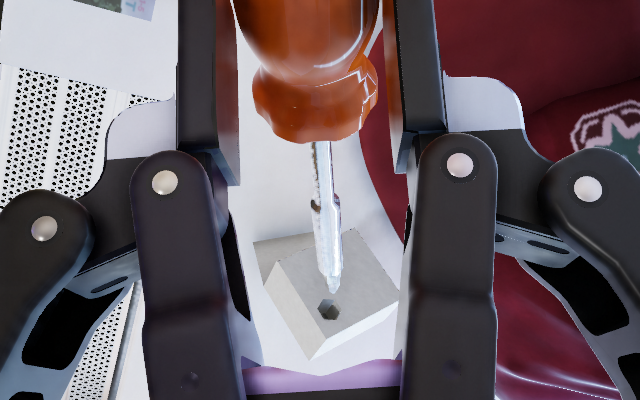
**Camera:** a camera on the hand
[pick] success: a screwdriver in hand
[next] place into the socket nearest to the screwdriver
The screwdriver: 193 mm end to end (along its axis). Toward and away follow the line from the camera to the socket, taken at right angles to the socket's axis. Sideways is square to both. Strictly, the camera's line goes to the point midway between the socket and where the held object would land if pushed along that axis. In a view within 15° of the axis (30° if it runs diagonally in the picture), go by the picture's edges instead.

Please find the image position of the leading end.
x=333, y=292
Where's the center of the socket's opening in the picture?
x=329, y=309
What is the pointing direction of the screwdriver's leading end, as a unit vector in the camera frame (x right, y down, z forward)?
[0.06, 0.55, 0.83]
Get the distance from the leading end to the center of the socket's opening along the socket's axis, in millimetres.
16.9 mm
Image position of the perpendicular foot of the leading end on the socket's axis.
x=343, y=291
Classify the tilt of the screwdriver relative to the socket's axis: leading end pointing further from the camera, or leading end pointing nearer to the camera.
Further
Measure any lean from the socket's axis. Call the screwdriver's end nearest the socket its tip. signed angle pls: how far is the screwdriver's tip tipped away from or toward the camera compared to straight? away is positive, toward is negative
+12°
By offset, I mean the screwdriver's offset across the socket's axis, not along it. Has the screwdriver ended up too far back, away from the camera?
No
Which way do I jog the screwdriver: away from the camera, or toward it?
away
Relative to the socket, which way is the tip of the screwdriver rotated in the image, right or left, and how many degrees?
Right, 16 degrees
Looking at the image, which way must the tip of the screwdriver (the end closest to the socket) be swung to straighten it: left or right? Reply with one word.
left
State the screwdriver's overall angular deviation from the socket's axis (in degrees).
20°
